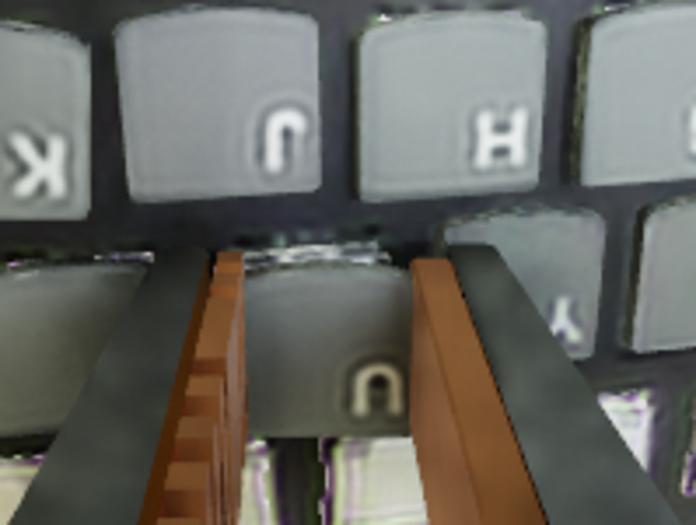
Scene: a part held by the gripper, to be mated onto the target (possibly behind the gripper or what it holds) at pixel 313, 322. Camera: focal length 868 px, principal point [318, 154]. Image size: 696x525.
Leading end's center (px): [327, 344]
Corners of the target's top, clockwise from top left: [229, 259], [391, 245], [391, 380], [238, 396]
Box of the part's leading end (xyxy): [234, 259, 424, 424]
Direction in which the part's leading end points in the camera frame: [-0.01, -0.30, 0.95]
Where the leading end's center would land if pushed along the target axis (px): [321, 322]
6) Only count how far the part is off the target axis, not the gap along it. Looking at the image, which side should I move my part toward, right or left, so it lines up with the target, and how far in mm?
Left, 0.6 mm
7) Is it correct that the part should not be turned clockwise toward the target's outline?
Yes
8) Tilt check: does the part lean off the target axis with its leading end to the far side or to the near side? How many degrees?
3° to the far side
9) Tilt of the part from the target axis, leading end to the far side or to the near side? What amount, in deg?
3° to the far side
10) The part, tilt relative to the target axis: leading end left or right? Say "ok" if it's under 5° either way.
Right
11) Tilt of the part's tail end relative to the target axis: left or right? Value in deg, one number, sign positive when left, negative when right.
7
